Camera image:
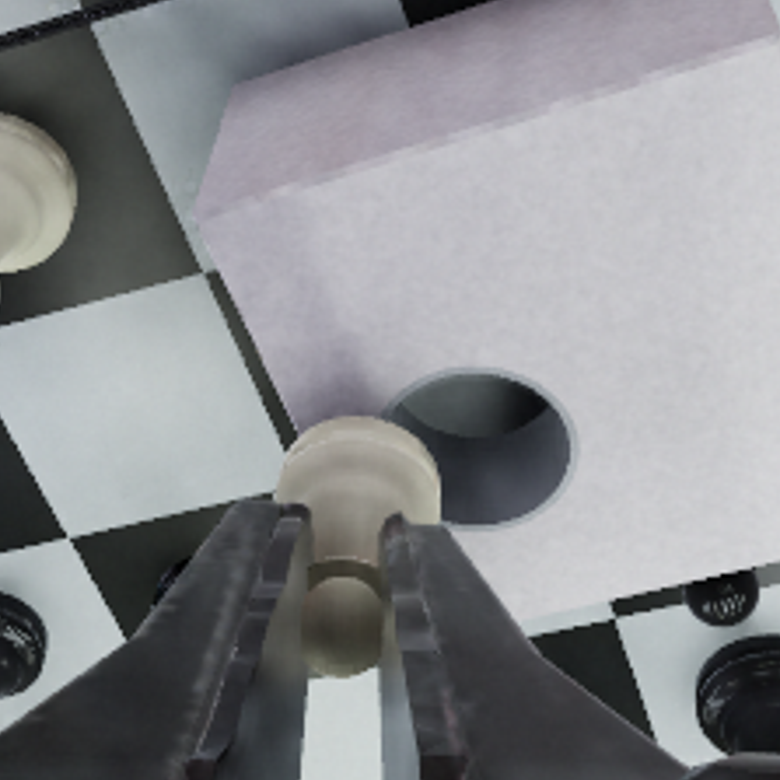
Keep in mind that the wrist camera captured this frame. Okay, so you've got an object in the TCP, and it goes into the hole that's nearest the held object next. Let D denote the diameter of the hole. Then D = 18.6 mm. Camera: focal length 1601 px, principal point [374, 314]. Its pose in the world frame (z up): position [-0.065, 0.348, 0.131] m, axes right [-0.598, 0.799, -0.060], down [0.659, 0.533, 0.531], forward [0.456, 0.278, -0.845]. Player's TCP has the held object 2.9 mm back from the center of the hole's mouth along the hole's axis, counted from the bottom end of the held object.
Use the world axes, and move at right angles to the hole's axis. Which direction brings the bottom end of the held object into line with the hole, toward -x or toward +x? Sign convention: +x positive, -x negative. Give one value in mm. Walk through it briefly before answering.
Move to the right ≈ 11.0 mm, along [-0.57, 0.82, 0.00]
Move away from the viewer ≈ -1.7 mm, along [0.82, 0.57, 0.00]
x: 11.0 × -0.57 + -1.7 × 0.82 = -7.7 mm
Answer: -7.7

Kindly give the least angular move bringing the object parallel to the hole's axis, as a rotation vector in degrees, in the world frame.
[0, -1, 0]

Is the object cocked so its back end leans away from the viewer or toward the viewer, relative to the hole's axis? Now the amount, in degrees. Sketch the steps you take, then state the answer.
Leading end at [360, 477]
20 mm back along its center line: [342, 622]
If it were straight, that would be at [345, 619]
The difference has a component of 3.2 px away from the viewer
At about 8.56 px/mm, that's 3.2 / 8.56 = 0.4 mm
Its back end leans asin(0.4 / 20) = 1° that way, so its leading end points toward the viewer
Answer: away, 1°

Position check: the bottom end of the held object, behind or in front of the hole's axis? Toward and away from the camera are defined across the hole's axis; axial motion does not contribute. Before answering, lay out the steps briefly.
Leading end at [360, 477], hole at [475, 451]
Gap along the axis ≈ 2.9 mm
Pushed straight in, it lands at [362, 458]
Its miss has a component of 14.1 px away from the viewer
Scale that way ≈ 8.12 px/mm
Offset = 14.1 / 8.12 = 1.7 mm
Answer: behind

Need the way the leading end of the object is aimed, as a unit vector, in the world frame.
[-0.02, 0.00, -1.00]

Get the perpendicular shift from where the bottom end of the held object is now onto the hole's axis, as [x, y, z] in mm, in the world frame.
[-7.7, 8.0, 0.0]

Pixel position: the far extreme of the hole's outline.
[468, 525]

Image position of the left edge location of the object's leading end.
[281, 471]

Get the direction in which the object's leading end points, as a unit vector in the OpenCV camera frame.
[0.07, -0.55, 0.83]

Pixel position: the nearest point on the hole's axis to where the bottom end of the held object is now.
[474, 469]
